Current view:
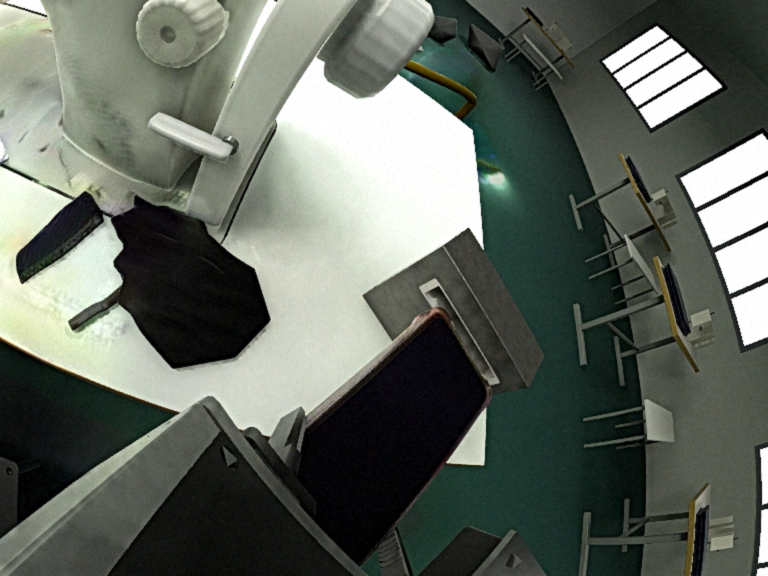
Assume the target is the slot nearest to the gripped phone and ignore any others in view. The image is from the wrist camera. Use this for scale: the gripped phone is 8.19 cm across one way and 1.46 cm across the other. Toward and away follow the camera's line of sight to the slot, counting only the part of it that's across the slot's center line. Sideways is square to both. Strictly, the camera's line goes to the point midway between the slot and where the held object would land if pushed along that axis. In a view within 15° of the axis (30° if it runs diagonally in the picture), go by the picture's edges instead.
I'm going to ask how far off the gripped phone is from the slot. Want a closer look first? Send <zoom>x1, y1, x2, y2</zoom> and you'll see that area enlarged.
<zoom>200, 180, 540, 520</zoom>
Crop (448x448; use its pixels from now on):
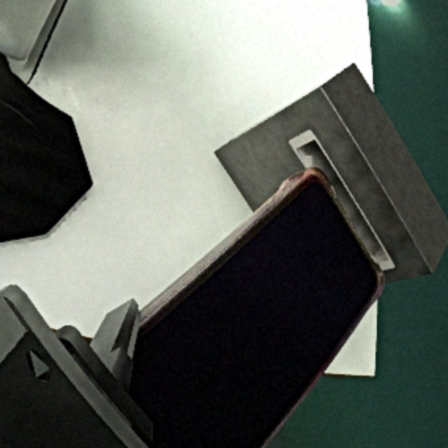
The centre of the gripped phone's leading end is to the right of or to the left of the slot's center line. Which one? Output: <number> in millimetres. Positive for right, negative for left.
+8.6
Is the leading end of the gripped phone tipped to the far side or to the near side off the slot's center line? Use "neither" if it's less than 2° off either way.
neither
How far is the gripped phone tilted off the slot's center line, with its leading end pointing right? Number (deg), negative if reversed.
+0.2
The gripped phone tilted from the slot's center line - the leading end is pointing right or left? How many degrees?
Right, 0.2°
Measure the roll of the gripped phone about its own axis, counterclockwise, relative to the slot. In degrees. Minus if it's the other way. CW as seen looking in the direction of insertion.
-1.4
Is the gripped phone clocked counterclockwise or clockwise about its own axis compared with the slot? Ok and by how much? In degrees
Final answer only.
Clockwise, 1.4°
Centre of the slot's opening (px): (343, 205)
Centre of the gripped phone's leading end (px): (346, 226)
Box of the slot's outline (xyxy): [295, 139, 389, 264]
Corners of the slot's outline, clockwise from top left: (295, 149), (315, 139), (389, 259), (368, 264)
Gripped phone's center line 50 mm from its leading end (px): (298, 282)
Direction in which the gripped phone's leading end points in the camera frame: [0.60, -0.42, 0.67]
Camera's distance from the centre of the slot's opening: 27.4 cm
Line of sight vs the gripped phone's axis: 45.2°
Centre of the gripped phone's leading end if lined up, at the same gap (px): (332, 218)
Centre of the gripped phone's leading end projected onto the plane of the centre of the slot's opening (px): (357, 212)
